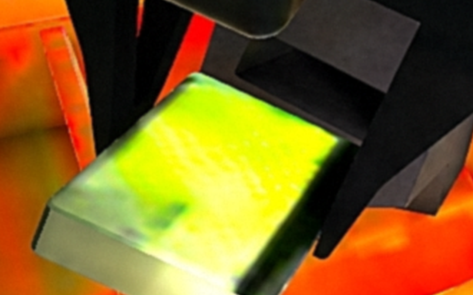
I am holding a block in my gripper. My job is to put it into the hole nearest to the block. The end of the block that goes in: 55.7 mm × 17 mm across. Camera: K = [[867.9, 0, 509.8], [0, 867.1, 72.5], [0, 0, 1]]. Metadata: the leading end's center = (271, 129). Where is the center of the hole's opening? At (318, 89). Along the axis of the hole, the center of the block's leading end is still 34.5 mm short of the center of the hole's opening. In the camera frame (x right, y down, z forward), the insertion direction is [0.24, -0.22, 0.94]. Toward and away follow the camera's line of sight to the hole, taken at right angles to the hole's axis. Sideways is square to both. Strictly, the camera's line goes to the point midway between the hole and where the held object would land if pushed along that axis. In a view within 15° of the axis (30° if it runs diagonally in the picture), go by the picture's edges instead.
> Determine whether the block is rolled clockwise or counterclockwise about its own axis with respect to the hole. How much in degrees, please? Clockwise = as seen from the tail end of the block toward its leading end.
clockwise, 2°
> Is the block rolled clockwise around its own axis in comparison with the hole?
yes
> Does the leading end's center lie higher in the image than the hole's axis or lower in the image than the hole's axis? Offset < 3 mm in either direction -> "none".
lower
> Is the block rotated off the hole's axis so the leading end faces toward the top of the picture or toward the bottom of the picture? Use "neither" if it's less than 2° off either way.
up
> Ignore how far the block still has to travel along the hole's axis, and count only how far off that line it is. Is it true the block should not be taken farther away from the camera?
No
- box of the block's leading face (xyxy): [177, 72, 367, 185]
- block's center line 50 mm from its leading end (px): (177, 238)
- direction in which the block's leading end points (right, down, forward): [0.18, -0.44, 0.88]
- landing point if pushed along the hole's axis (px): (326, 98)
